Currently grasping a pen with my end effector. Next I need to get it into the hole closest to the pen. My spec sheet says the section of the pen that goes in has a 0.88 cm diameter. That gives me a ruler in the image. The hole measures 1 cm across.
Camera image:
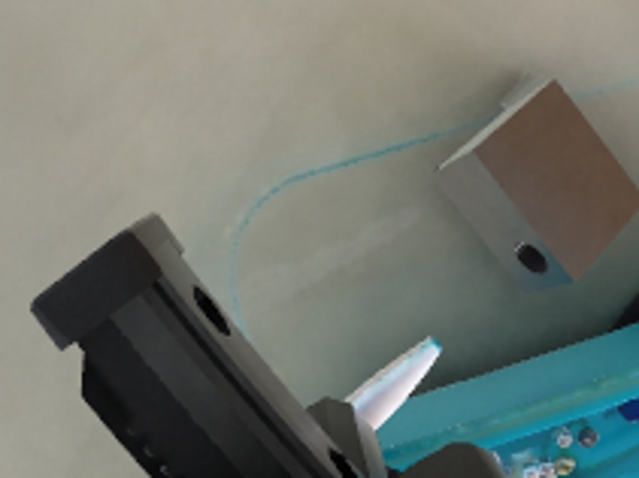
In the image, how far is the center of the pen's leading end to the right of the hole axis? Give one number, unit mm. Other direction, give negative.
-2
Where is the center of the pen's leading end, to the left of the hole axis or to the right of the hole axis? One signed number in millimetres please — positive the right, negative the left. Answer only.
-2
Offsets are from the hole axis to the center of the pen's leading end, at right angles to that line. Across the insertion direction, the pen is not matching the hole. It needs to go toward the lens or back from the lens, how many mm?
Back from the lens, 3 mm.
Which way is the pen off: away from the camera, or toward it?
toward
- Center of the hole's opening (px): [530, 258]
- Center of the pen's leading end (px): [436, 342]
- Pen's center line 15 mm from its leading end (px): [388, 388]
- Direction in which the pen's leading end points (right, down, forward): [0.68, -0.54, 0.50]
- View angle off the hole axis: 60°
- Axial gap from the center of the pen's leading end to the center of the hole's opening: 34 mm
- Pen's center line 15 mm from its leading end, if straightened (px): [389, 388]
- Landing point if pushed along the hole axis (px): [530, 248]
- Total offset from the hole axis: 4 mm
